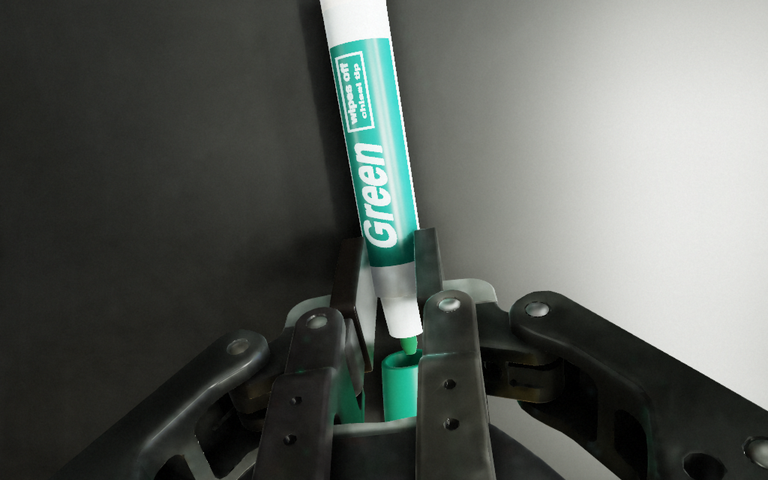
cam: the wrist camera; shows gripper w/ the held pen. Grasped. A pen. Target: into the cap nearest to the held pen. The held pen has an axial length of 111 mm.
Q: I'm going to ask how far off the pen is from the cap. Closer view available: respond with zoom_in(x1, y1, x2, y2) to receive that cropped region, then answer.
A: zoom_in(320, 250, 500, 430)
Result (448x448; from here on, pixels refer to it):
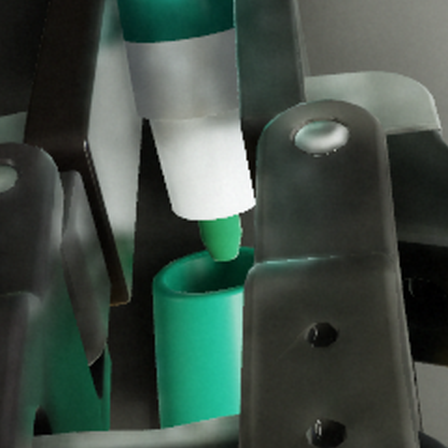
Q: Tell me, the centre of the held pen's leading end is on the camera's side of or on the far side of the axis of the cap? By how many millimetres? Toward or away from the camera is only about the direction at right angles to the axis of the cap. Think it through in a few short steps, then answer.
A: Leading end at (225, 257), cap at (214, 271)
Gap along the axis ≈ 2.3 mm
Pushed straight in, it lands at (227, 274)
Its miss has a component of 5.2 px towards the camera
Scale that way ≈ 3.0 px/mm
Offset = 5.2 / 3.0 = 1.7 mm
Answer: camera's side, 1.7 mm
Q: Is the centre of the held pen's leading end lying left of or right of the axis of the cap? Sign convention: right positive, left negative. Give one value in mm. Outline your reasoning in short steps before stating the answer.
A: Leading end at (225, 257), cap at (214, 271)
Gap along the axis ≈ 2.3 mm
Pushed straight in, it lands at (227, 274)
Its miss has a component of 13.2 px right
Scale that way ≈ 7.81 px/mm
Offset = 13.2 / 7.81 = 1.7 mm
Answer: +1.7
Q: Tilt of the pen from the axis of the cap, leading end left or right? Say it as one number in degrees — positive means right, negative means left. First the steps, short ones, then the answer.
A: Leading end at (225, 257)
30 mm back along its center line: (187, 29)
If it were straight, that would be at (187, 30)
The difference has a component of 0.3 px right
At about 8.09 px/mm, that's 0.3 / 8.09 = 0.0 mm
Its back end leans asin(0.0 / 30) = 0° that way
Answer: 0
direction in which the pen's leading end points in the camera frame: [0.16, 0.97, 0.16]
